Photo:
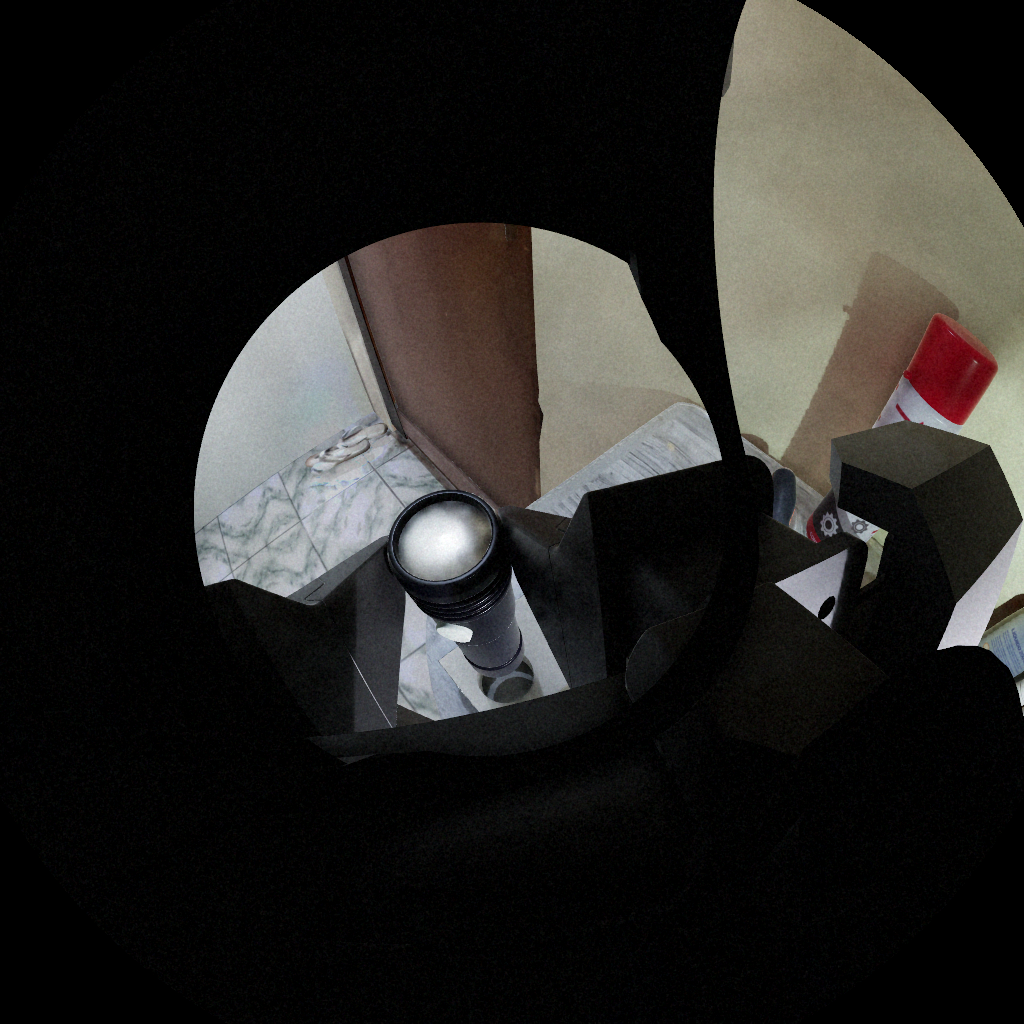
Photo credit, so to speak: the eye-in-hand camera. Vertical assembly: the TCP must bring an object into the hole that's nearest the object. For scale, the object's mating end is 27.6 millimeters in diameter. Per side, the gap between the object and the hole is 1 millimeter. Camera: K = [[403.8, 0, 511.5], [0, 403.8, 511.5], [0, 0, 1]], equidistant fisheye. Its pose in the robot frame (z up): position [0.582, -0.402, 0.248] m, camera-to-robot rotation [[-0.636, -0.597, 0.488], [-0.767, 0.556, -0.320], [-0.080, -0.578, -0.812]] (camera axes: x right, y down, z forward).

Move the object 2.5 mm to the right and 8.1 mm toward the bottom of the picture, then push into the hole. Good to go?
Yes. It's already straight, so go ahead.
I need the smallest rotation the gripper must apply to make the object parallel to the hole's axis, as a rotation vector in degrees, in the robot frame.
[1, 0, 0]
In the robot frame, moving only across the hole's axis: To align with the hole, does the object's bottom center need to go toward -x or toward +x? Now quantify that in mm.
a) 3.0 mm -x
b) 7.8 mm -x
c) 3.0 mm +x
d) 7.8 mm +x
b
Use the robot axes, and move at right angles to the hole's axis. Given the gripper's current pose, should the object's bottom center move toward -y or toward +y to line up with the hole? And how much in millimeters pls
3.3 mm +y
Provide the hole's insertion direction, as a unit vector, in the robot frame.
[0.00, 0.00, -1.00]
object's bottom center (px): [495, 650]
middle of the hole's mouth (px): [505, 675]
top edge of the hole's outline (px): [505, 648]
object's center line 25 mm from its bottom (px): [488, 634]
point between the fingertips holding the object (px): [444, 540]
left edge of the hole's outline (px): [476, 675]
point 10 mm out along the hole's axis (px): [503, 671]
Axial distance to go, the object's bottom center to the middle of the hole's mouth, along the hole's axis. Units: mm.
Can't tell exactly from nearly end-on: roughly 9 to 32 mm. A side view would settle it.
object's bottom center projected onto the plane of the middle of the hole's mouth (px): [500, 660]
